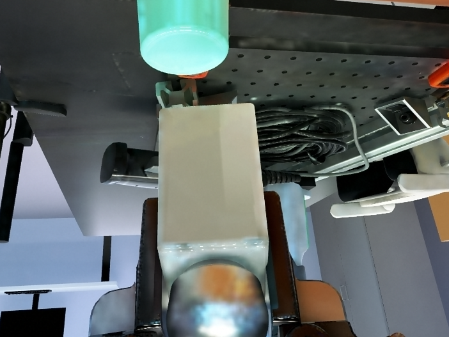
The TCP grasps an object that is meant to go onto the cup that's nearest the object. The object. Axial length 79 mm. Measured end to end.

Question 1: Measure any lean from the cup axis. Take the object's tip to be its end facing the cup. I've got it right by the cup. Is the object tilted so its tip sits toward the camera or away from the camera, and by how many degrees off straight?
Tip away from the camera, 28.5°
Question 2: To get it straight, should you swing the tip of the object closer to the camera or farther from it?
closer
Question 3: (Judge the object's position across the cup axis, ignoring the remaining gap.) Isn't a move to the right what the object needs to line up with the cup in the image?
No
